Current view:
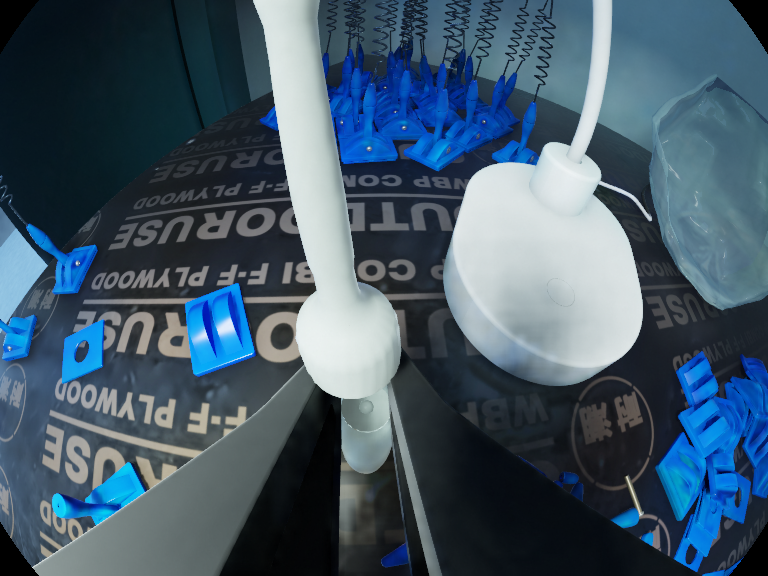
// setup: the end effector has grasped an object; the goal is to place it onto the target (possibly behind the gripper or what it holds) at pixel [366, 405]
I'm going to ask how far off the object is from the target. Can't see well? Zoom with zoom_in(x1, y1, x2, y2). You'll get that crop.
zoom_in(260, 220, 460, 420)
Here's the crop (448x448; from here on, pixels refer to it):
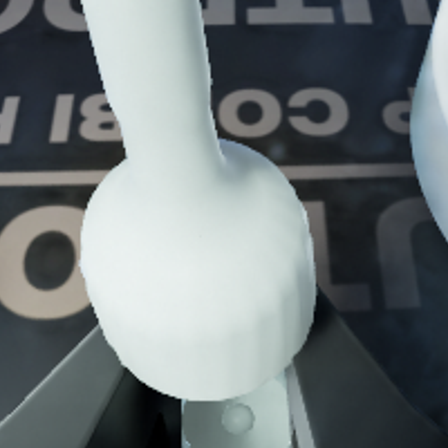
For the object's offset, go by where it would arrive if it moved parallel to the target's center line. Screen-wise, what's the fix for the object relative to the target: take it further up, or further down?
Take it further down on the screen.
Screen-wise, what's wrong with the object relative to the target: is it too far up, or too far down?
It's too far up on the screen.
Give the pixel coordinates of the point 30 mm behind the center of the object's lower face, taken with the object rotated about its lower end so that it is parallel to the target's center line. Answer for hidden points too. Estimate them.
[180, 60]
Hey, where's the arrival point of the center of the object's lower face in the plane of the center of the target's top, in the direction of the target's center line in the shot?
[219, 383]
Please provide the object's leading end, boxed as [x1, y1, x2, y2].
[104, 212, 316, 403]
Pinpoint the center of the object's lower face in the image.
[208, 301]
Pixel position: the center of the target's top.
[238, 415]
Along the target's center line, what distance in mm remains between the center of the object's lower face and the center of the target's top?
Hard to tell when looking along the axis: roughly 24 to 35 mm. A side view would settle it.
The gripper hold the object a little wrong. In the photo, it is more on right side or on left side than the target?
Left side
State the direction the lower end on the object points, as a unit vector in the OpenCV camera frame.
[0.02, 0.63, 0.78]
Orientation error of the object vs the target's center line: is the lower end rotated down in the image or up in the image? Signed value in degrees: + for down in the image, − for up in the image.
4
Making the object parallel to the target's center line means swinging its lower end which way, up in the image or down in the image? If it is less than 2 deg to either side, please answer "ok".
Up
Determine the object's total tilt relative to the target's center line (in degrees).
6 deg
